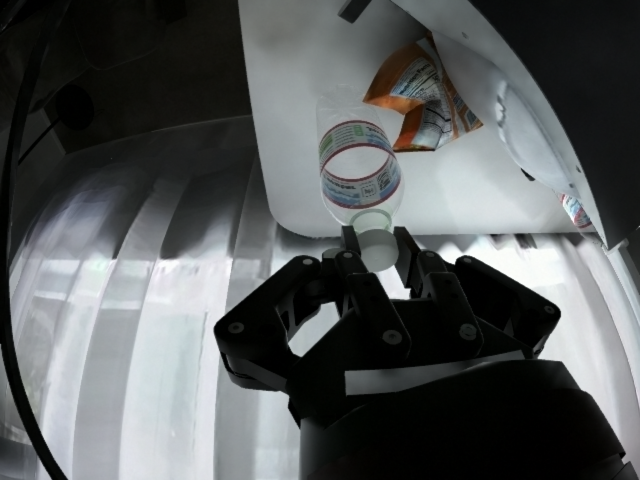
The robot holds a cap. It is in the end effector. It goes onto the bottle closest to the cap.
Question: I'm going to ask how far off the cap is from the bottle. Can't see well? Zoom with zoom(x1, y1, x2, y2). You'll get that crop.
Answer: zoom(330, 170, 430, 270)
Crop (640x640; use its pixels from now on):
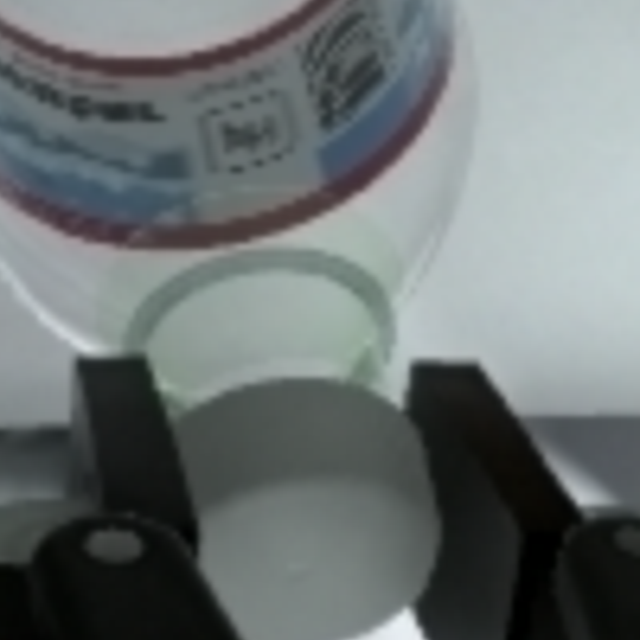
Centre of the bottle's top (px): (260, 353)
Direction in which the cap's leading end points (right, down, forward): [0.00, -0.73, 0.68]
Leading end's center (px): (282, 481)
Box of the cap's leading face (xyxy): [137, 377, 424, 573]
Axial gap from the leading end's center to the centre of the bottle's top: 17.9 mm
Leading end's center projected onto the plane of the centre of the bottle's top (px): (255, 338)
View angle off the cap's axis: 49°

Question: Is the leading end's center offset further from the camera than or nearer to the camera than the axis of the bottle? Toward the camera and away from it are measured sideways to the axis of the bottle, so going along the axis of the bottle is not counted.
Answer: Nearer
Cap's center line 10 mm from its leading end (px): (296, 563)
